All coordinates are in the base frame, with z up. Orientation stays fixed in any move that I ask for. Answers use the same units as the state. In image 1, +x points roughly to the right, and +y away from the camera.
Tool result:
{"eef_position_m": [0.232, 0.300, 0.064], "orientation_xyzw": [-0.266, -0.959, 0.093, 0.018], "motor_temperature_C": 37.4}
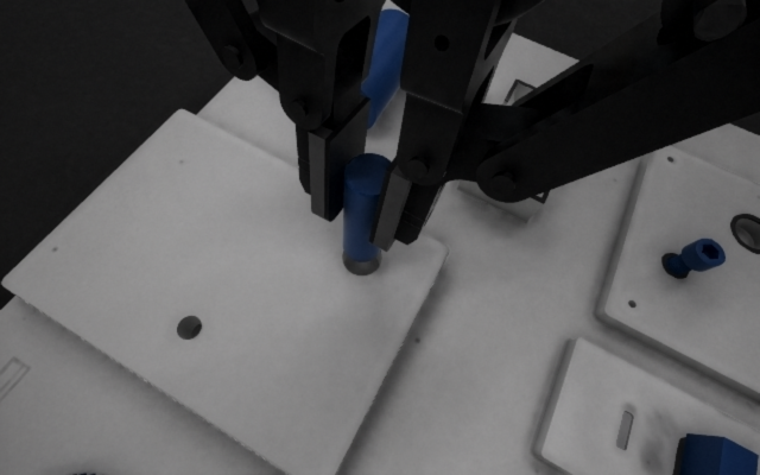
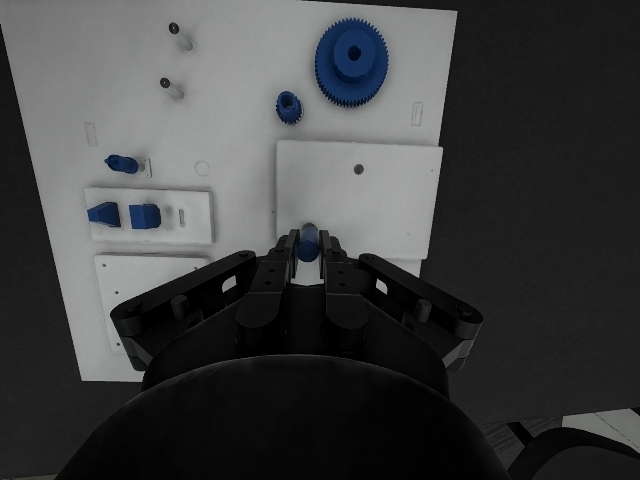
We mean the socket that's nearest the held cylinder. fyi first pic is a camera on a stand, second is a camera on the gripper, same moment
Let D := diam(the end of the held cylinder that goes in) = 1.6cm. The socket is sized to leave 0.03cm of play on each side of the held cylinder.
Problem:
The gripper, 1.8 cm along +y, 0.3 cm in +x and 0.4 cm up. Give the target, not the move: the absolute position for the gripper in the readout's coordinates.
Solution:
[0.235, 0.318, 0.068]
